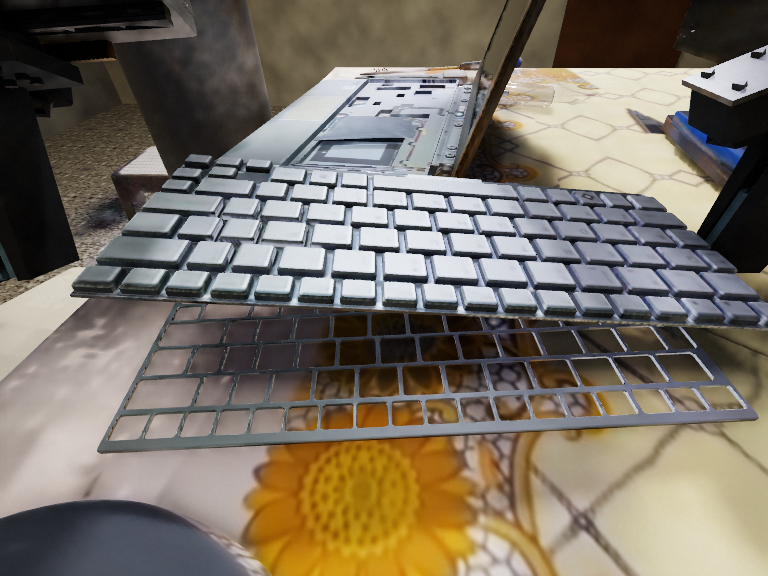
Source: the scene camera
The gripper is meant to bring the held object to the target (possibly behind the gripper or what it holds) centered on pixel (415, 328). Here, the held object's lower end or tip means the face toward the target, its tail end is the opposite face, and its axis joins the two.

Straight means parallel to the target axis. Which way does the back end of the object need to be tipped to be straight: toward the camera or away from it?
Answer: The back end needs to be tipped toward the camera.
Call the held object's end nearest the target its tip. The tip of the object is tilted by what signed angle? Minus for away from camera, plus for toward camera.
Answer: +2°
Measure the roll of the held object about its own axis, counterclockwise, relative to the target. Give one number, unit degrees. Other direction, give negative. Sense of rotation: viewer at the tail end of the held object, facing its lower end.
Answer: 0
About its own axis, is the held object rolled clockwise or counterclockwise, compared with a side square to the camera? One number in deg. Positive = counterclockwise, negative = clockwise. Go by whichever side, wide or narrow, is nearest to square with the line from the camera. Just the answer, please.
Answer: 15
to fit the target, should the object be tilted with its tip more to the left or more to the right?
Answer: right
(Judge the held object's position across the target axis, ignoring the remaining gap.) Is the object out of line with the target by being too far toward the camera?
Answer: No
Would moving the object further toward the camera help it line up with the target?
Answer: Yes
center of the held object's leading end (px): x=440, y=230
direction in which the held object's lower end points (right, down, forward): [-0.10, 0.75, 0.66]
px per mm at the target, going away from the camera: 1.5
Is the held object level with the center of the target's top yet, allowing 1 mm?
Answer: no
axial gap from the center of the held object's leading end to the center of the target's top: 44.7 mm
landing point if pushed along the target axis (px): x=435, y=301
